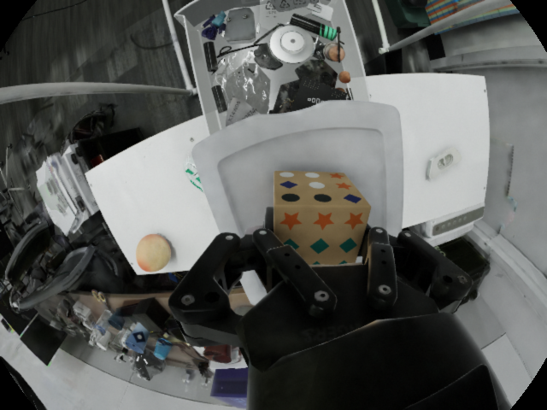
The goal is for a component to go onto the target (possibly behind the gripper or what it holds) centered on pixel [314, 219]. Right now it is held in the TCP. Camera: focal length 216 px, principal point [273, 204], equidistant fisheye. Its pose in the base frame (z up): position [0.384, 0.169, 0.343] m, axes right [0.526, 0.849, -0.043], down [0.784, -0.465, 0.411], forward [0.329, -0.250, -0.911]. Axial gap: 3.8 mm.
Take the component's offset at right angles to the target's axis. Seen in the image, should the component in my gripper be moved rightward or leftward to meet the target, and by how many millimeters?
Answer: Rightward, 2.2 mm
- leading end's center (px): [307, 202]
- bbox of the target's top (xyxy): [214, 120, 382, 289]
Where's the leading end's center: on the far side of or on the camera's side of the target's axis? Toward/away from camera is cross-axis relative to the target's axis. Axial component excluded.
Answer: camera's side
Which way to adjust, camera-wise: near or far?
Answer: Far.
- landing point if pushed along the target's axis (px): [306, 201]
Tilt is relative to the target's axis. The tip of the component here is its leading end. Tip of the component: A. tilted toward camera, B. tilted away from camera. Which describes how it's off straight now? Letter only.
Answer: A
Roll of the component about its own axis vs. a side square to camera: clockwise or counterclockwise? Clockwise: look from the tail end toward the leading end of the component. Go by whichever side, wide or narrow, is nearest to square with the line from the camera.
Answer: clockwise
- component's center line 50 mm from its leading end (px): [317, 238]
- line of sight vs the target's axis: 29°
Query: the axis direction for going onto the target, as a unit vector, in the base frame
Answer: [0.00, 0.00, -1.00]
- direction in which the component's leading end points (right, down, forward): [0.00, -0.48, 0.88]
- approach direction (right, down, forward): [0.04, -0.41, 0.91]
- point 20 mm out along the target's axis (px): [317, 230]
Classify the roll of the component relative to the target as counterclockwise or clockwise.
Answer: clockwise
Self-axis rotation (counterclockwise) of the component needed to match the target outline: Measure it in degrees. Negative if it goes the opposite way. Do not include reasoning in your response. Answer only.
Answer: 14
